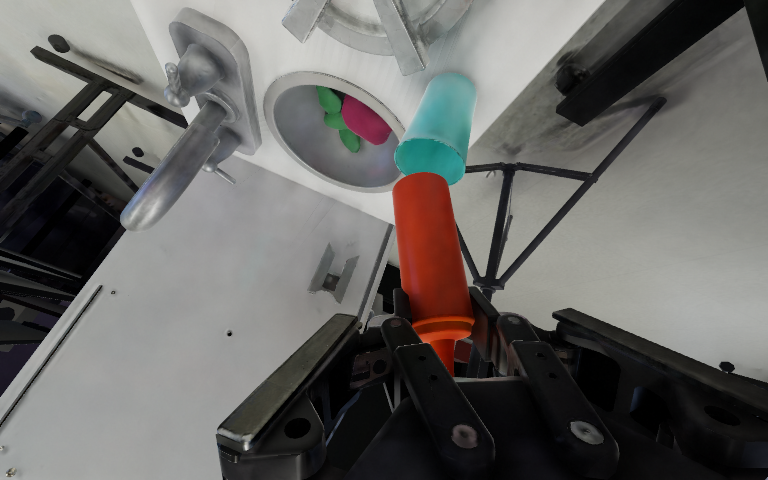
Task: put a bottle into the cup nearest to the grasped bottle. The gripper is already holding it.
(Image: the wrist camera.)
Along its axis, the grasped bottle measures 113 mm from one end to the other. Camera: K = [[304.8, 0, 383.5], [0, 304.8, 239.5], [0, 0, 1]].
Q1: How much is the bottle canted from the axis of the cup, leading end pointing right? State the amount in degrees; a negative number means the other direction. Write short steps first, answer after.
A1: Leading end at (419, 189)
50 mm back along its center line: (430, 260)
If it were straight, that would be at (396, 259)
The difference has a component of 31.7 px right
At about 1.78 px/mm, that's 31.7 / 1.78 = 17.8 mm
Its back end leans asin(17.8 / 50) = 21° that way, so its leading end points left
Answer: -21
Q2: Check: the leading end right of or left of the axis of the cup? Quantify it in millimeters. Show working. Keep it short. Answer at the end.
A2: Leading end at (419, 189), cup at (428, 164)
Gap along the axis ≈ 21.1 mm
Pushed straight in, it lands at (428, 164)
Its miss has a component of 0.7 px left
Scale that way ≈ 1.51 px/mm
Offset = 0.7 / 1.51 = 0.5 mm
Answer: Left, 0.5 mm
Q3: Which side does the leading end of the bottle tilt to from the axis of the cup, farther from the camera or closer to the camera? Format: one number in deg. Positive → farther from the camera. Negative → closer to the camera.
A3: 7
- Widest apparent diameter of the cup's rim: 70 px
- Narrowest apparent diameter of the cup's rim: 45 px
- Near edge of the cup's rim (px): (436, 141)
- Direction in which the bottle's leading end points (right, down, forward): [-0.06, -0.87, 0.48]
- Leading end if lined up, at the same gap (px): (420, 190)
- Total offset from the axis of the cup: 0.8 mm
